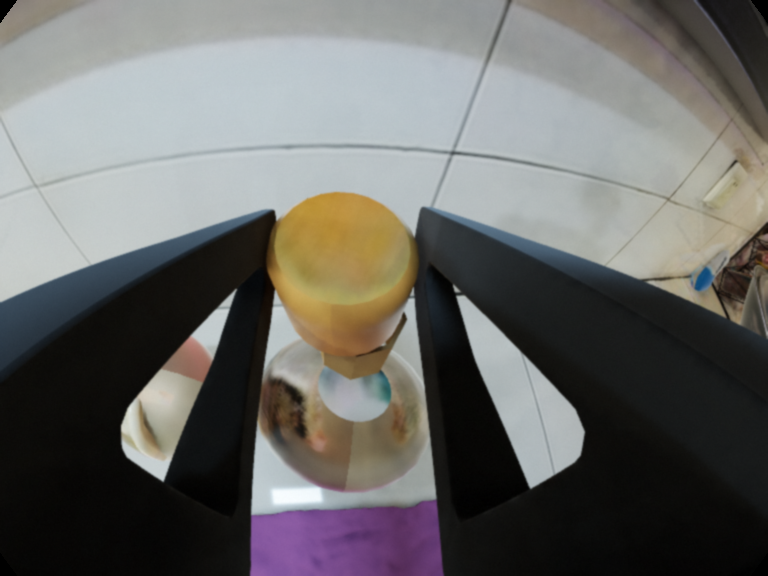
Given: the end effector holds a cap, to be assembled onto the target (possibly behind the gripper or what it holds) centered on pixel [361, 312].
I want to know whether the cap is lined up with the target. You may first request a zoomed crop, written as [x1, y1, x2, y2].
[240, 200, 440, 400]
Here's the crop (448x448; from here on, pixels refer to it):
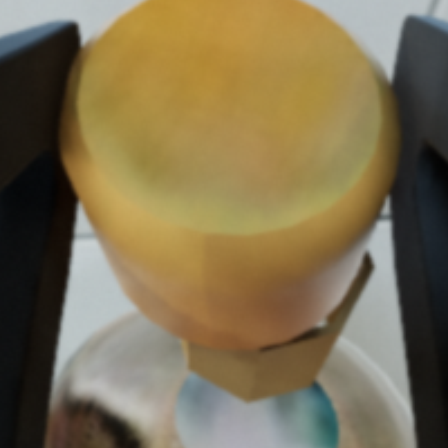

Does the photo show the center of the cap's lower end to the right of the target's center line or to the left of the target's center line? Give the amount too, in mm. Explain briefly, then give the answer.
Leading end at (233, 222), target at (272, 253)
Gap along the axis ≈ 7.6 mm
Pushed straight on, it lands at (229, 249)
Its miss has a component of 43.3 px left
Scale that way ≈ 7.3 px/mm
Offset = 43.3 / 7.3 = 5.9 mm
So: 5.9 mm left

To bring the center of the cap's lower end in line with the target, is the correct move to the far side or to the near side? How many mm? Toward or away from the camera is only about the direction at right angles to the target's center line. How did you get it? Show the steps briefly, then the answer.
Leading end at (233, 222), target at (272, 253)
Gap along the axis ≈ 7.6 mm
Pushed straight on, it lands at (229, 249)
Its miss has a component of 4.4 px to the near side
Scale that way ≈ 6.47 px/mm
Offset = 4.4 / 6.47 = 0.7 mm
So: 0.7 mm to the far side

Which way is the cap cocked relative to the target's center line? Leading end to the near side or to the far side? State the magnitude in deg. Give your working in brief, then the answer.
If it were straight, the cap would be seen about 30° from end-on
It's seen about 24° from end-on
Its tail end leans 30 - 24 = 6° to the near side, so its leading end points to the far side
So: 6 degrees to the far side

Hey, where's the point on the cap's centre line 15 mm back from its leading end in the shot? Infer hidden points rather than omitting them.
(239, 165)

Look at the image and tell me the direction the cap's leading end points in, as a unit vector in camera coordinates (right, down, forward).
[-0.15, 0.44, 0.88]
